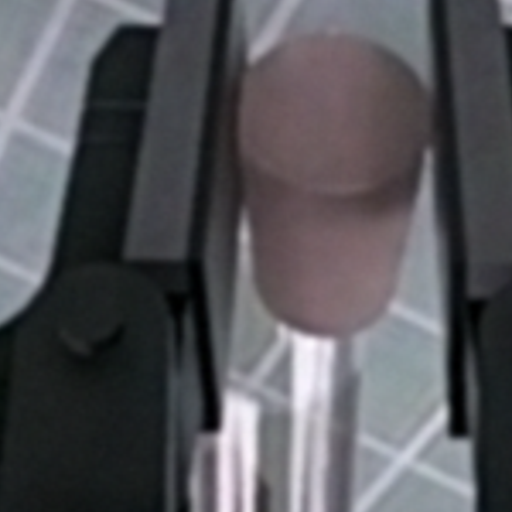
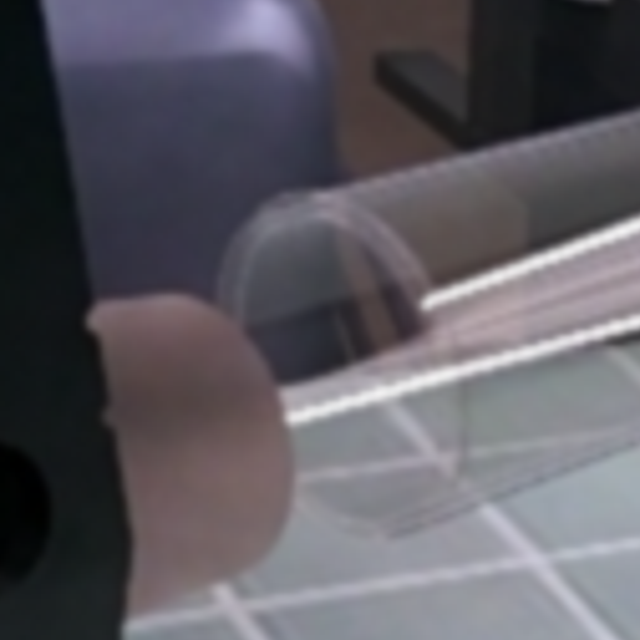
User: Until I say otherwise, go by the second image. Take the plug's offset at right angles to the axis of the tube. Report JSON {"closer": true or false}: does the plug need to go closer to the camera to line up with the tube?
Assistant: {"closer": true}

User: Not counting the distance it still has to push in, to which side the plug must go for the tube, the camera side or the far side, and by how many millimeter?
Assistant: To the camera side, 5.4 mm.

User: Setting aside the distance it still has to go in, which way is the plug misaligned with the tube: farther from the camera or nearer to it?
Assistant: Farther

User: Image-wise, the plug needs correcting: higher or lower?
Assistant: Higher

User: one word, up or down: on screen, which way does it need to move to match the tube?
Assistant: up

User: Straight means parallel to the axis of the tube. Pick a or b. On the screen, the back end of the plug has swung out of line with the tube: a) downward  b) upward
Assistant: b

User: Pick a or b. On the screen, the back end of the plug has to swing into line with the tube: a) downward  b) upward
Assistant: a
